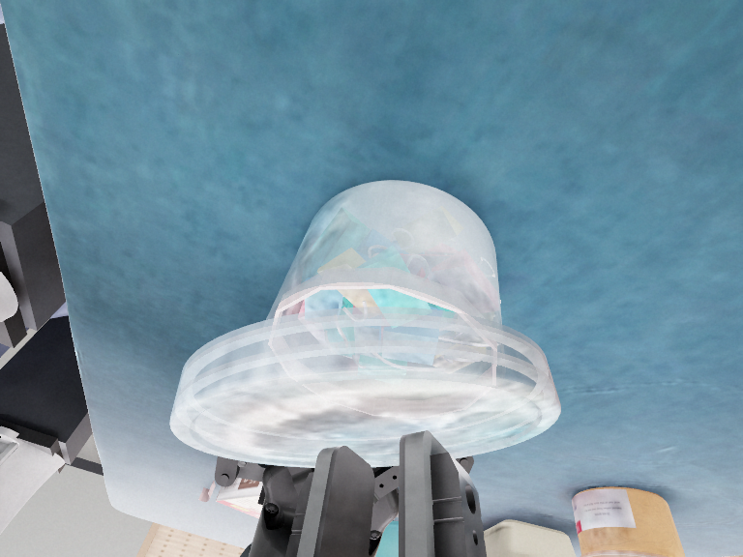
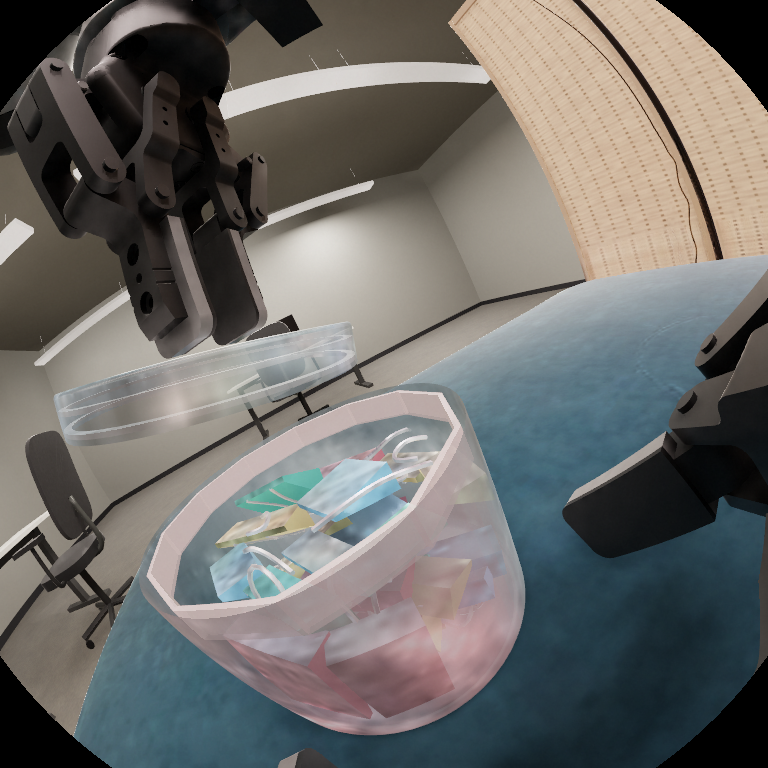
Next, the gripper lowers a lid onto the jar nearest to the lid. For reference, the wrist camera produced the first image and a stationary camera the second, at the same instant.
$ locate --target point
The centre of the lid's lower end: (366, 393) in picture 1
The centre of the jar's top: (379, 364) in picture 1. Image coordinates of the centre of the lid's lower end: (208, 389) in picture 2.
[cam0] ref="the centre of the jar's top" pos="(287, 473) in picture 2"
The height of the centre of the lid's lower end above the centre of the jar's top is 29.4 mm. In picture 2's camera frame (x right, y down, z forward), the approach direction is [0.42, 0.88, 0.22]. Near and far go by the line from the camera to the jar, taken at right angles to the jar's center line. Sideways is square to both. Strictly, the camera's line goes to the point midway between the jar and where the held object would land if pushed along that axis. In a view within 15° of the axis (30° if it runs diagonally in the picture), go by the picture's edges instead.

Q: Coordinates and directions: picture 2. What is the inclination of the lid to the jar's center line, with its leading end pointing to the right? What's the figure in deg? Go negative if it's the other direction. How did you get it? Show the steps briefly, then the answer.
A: Leading end at (208, 389)
10 mm back along its center line: (202, 360)
If it were straight, that would be at (195, 362)
The difference has a component of 7.1 px to the right
At about 2.93 px/mm, that's 7.1 / 2.93 = 2.4 mm
Its back end leans asin(2.4 / 10) = 14° that way, so its leading end points to the left
So: -14
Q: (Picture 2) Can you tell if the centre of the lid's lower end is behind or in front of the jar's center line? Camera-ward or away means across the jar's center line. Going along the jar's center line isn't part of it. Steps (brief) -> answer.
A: Picture 2: leading end at (208, 389), jar at (287, 473)
Picture 1: leading end at (366, 393), jar at (379, 364)
Let g be the gap along the axis, d the offset away from picture 2's camera, and s the offset to the right in picture 2
s ≈ -7.9 mm
In picture 2 it looks 36.9 mm out along the axis: 0.95 g + 0.32 d + 0.02 s = 36.9
In picture 1 it looks 9.1 mm out along the axis: 0.85 g - 0.52 d + 0.1 s = 9.1
Solving: g = 29.3 mm, d = 28.9 mm
So: Behind
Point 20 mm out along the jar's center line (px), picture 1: (371, 410)
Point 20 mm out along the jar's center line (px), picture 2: (249, 408)
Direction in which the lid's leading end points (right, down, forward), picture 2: [0.16, 0.97, 0.21]
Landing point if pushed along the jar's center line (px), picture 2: (251, 464)
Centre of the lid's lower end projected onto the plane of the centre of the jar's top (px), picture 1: (381, 317)
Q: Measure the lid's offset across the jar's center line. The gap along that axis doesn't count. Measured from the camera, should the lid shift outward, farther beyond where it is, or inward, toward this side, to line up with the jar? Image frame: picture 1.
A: Outward
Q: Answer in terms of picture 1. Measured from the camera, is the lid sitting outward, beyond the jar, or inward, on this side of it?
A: Inward
